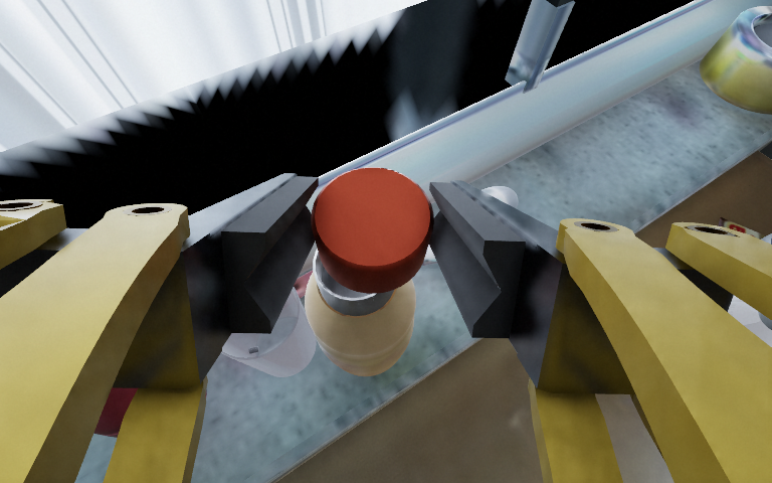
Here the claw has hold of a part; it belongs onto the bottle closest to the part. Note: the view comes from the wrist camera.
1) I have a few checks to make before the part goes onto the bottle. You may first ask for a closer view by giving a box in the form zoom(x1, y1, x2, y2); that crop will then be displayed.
zoom(260, 150, 470, 360)
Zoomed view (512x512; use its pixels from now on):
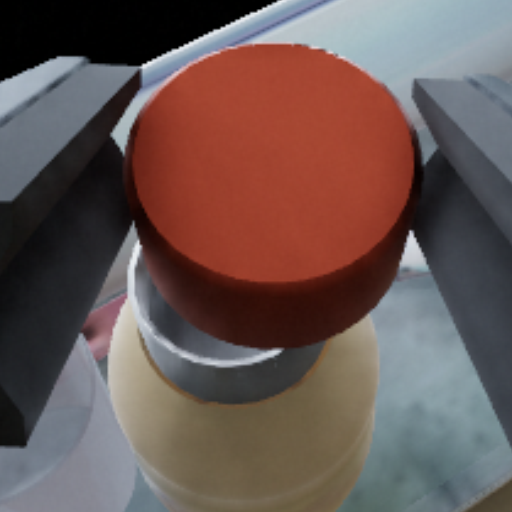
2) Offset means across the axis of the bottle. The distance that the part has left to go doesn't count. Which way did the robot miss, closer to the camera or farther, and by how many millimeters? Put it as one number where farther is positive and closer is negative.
-3.2 mm
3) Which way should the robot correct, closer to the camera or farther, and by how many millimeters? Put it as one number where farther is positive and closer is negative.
+3.2 mm
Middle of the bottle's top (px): (230, 273)
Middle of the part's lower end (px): (273, 224)
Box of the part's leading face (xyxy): [141, 115, 404, 348]
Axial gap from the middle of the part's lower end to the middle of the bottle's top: 22.4 mm
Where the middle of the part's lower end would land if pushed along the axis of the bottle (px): (276, 285)
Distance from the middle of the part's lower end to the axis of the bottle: 8.3 mm
